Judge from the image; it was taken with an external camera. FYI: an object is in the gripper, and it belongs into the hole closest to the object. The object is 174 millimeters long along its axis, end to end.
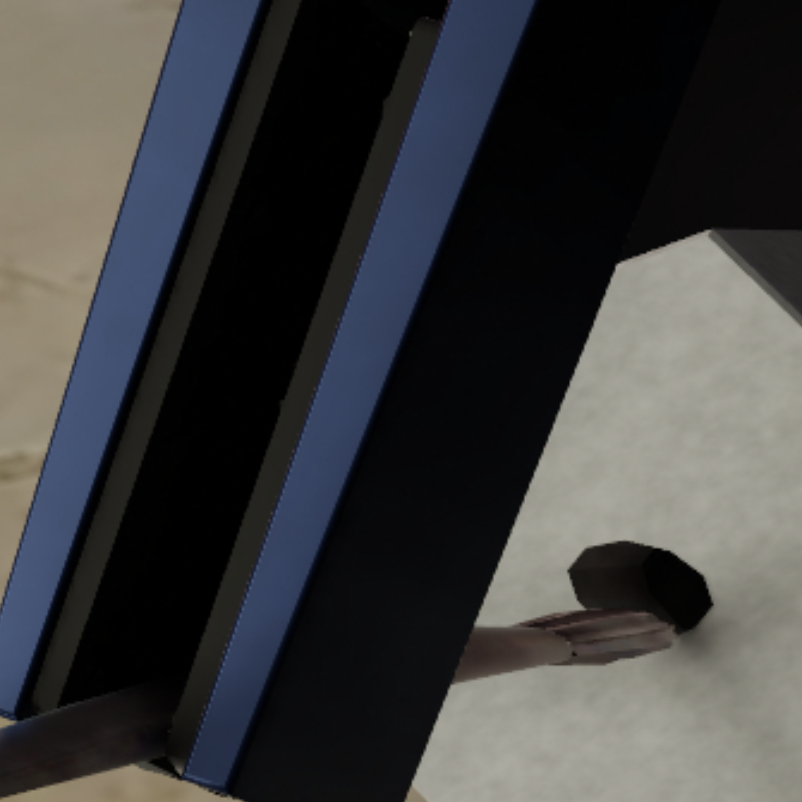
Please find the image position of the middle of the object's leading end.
[645, 626]
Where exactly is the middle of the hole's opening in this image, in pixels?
[639, 593]
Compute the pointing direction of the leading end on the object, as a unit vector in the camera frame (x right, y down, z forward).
[0.51, -0.10, 0.86]
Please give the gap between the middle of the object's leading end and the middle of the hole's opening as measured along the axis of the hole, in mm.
1
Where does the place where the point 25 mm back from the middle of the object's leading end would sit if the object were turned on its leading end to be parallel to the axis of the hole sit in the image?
[497, 639]
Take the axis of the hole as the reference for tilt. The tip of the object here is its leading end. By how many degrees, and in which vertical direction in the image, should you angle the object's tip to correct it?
3° down
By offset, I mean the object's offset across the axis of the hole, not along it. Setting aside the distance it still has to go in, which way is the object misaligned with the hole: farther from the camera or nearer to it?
Nearer
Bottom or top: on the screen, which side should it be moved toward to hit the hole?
top
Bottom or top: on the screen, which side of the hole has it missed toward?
bottom
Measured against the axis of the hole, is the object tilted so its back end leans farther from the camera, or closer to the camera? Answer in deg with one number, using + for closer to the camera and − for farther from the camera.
-1
